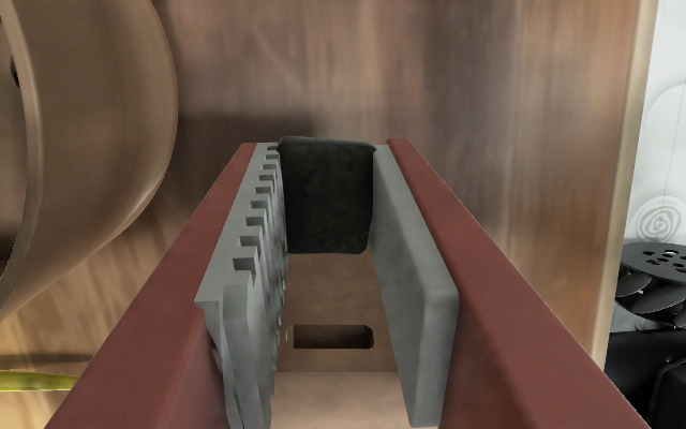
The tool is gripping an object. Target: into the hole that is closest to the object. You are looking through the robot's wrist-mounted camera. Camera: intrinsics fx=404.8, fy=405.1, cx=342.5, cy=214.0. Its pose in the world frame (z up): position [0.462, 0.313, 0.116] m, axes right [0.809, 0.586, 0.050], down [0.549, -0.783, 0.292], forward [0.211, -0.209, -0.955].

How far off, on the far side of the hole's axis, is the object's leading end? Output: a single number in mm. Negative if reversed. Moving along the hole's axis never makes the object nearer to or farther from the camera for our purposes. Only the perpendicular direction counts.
4.2
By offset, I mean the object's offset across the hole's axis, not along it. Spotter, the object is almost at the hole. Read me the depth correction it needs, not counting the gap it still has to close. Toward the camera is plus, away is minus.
+4.2 mm
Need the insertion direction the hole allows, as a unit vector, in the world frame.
[0.54, -0.82, -0.20]
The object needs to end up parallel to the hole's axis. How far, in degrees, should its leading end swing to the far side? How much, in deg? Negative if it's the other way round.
1
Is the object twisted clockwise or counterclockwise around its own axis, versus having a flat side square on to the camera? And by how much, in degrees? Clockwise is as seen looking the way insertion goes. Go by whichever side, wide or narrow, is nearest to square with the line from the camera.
2° counterclockwise
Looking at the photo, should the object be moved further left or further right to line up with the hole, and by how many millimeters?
Further right, 1.8 mm
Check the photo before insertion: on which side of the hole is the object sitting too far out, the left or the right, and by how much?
The left, 1.8 mm
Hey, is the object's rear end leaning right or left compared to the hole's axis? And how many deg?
1° right
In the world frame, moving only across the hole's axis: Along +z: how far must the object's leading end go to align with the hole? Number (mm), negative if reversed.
4.2
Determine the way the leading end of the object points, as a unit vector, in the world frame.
[0.53, -0.83, -0.18]
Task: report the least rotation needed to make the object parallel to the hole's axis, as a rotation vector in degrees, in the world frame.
[1, 1, 1]
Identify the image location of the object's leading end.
[324, 251]
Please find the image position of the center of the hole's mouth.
[329, 336]
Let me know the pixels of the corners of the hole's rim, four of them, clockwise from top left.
[287, 324], [371, 324], [375, 348], [284, 349]
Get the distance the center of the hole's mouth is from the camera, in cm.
8.4 cm
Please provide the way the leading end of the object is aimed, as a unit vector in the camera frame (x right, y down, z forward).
[-0.07, 0.89, 0.46]
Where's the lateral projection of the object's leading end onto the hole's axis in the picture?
[333, 265]
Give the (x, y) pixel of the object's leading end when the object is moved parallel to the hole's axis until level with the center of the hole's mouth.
[321, 321]
